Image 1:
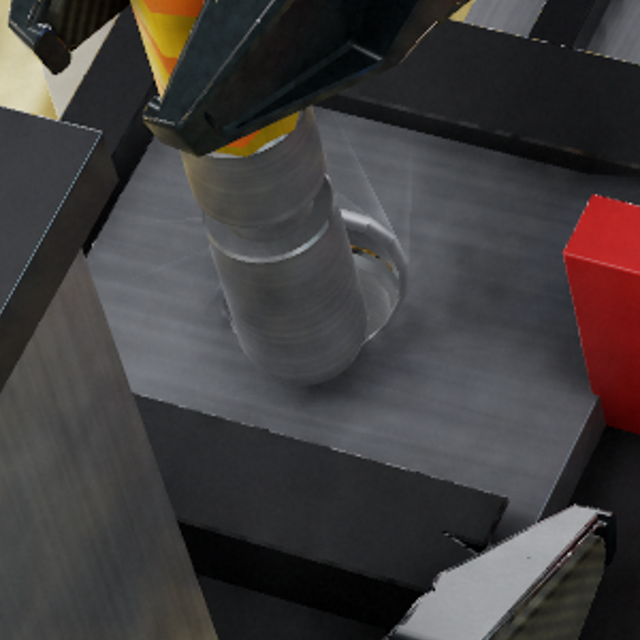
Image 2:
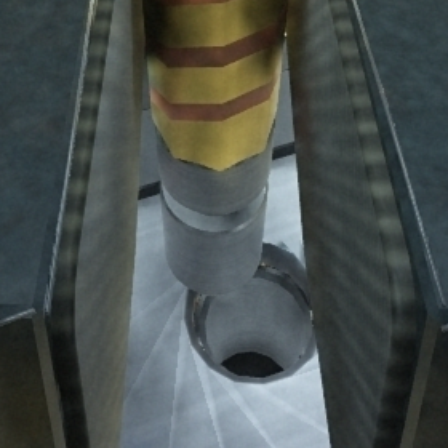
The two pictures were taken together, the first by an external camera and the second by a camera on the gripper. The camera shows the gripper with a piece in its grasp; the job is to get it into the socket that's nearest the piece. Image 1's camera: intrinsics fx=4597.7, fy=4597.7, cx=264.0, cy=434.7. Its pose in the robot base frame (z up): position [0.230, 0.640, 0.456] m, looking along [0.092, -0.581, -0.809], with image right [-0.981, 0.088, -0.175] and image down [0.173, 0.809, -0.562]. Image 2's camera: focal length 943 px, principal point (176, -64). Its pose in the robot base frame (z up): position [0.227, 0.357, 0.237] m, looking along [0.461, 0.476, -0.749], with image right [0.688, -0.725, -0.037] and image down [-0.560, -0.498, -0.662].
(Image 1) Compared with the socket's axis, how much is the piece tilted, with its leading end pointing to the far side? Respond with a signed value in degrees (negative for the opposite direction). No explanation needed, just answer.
-0.7
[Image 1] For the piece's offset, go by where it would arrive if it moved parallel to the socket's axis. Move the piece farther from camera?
Yes
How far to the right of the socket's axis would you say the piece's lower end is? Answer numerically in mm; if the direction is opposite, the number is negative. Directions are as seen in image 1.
-2
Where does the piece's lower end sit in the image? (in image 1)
(308, 341)
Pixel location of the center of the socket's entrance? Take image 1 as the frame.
(315, 283)
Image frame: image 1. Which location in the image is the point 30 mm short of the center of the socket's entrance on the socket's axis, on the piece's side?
(258, 81)
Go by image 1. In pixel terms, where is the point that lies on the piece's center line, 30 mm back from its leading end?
(248, 136)
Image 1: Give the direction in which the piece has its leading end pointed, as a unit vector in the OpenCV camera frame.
[0.18, 0.57, 0.80]
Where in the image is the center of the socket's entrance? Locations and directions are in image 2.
(253, 309)
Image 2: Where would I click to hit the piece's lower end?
(213, 256)
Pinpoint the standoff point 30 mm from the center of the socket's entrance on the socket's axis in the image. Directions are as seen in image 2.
(261, 199)
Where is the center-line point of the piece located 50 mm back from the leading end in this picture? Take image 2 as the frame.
(215, 23)
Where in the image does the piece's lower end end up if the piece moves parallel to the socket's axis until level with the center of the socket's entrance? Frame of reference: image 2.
(213, 261)
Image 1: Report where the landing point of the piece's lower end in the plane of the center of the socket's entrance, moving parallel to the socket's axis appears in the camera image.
(311, 352)
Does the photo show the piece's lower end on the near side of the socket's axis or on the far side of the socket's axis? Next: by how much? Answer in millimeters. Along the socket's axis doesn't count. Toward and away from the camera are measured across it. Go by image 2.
far side, 6 mm
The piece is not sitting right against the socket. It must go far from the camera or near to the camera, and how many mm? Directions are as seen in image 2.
Near to the camera, by 6 mm.
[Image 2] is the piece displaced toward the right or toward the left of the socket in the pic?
toward the left
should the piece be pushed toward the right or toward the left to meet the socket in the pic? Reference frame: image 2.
toward the right
